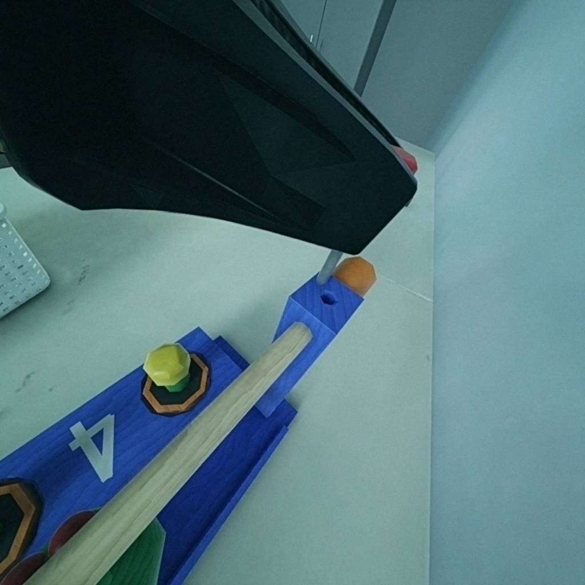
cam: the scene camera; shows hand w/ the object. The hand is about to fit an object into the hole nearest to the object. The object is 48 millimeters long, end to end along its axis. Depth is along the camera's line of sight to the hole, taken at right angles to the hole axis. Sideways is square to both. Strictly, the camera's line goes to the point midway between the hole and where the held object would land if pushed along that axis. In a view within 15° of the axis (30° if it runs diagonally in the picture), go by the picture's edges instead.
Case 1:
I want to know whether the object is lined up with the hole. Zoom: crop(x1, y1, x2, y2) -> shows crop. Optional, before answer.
crop(270, 230, 370, 330)
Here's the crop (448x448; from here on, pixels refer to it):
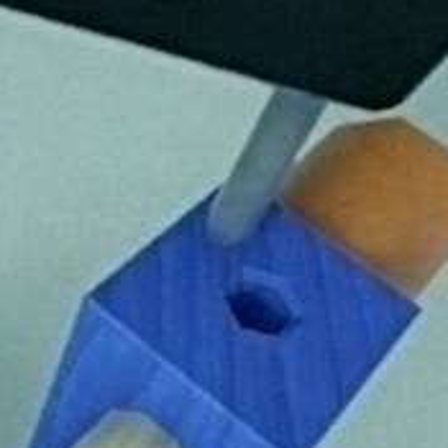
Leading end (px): (219, 242)
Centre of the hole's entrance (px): (262, 302)
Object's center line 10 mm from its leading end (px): (262, 163)
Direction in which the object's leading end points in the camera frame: [-0.26, 0.61, 0.75]
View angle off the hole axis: 45°
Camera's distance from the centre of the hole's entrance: 8.3 cm
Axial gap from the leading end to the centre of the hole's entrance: 1.1 mm
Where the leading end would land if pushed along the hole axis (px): (215, 249)
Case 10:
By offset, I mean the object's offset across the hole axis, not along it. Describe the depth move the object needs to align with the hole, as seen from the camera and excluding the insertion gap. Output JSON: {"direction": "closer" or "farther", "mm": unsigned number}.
{"direction": "closer", "mm": 3.0}
